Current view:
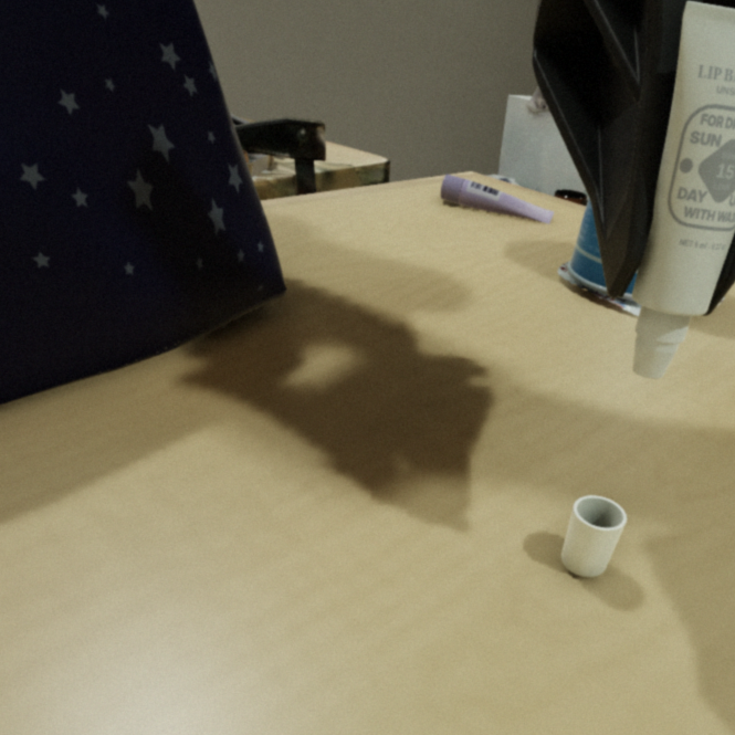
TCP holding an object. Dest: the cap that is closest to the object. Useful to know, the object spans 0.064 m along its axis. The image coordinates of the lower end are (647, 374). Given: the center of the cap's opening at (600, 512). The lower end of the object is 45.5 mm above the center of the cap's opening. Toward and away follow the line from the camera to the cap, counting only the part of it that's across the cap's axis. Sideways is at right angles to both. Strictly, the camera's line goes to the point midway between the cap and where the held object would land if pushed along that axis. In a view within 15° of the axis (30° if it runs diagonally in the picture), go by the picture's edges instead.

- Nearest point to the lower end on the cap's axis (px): (649, 362)
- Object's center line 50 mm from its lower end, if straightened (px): (733, 112)

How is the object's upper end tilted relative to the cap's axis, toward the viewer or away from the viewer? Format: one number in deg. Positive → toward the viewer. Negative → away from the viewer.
-5

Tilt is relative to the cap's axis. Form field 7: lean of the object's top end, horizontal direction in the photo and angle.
Left, 2°

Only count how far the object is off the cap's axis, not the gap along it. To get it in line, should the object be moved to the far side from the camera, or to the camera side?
To the far side from the camera, 7 mm.

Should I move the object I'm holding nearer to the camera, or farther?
I should move it farther.
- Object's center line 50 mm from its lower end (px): (726, 110)
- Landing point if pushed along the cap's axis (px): (596, 527)
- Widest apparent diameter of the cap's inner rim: 47 px
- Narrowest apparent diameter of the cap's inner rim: 27 px
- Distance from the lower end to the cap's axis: 7 mm
